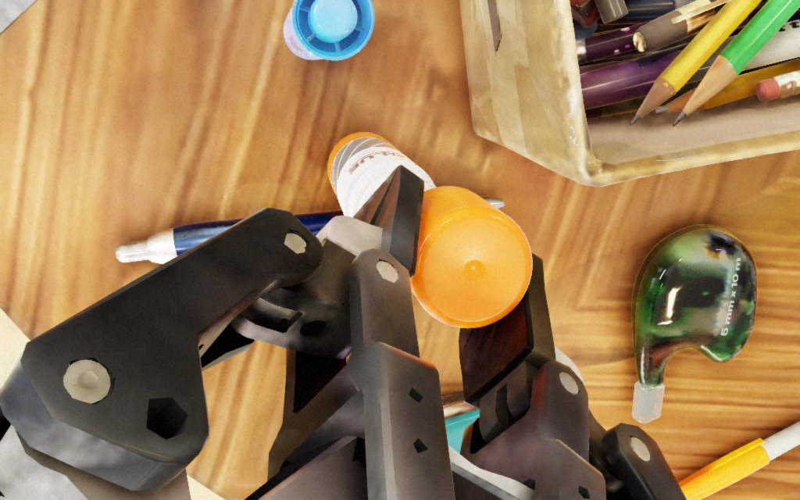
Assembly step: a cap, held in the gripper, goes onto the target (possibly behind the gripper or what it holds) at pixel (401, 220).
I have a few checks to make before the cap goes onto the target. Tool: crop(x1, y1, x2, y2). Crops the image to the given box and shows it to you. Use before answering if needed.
crop(330, 150, 570, 390)
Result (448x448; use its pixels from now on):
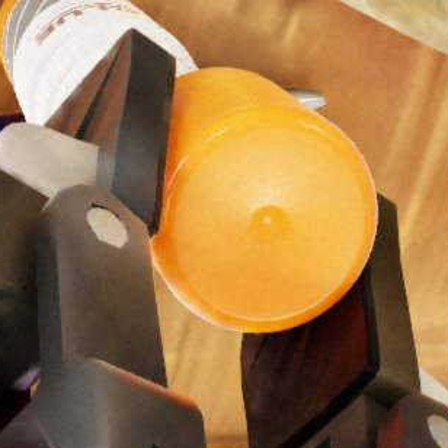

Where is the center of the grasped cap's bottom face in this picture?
x=215, y=170

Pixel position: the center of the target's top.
x=134, y=131

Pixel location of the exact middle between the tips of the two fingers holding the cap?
x=217, y=166

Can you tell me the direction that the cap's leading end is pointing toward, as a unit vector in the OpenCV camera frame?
[-0.21, -0.27, 0.94]

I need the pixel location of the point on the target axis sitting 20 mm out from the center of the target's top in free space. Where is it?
x=158, y=164

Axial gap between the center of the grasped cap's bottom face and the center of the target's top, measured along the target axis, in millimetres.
Unclear when looking along the axis: roughly 5 to 26 mm. A look from the side would settle it.

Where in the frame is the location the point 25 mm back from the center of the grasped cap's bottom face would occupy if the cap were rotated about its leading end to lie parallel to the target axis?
x=261, y=221

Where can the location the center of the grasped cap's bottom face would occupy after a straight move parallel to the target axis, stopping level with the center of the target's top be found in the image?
x=198, y=151

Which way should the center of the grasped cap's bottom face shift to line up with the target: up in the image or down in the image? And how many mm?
Up, 3.1 mm

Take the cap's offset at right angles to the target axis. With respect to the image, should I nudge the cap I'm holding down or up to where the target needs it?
up

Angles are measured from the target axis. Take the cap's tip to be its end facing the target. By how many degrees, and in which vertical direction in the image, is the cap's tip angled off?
2° up

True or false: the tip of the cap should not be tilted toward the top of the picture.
True

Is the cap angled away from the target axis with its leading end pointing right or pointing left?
Left

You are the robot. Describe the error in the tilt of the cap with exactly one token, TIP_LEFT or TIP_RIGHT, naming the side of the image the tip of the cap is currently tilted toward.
TIP_LEFT
